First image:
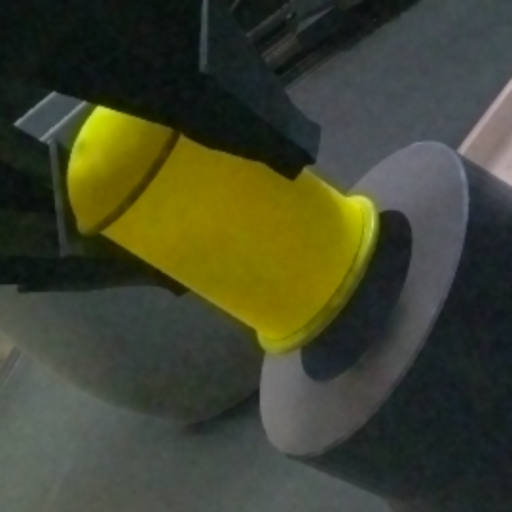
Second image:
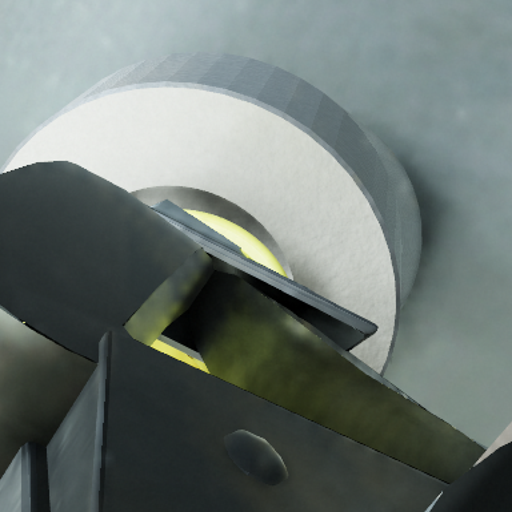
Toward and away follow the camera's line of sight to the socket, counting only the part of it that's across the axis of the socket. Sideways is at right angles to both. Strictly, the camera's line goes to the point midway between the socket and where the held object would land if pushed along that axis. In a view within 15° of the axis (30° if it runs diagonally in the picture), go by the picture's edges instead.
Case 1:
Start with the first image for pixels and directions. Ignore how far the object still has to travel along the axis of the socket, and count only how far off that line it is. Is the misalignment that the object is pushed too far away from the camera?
No
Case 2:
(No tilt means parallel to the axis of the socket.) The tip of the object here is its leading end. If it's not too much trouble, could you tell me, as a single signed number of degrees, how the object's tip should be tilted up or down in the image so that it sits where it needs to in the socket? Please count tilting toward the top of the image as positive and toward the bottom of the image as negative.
+5.9°
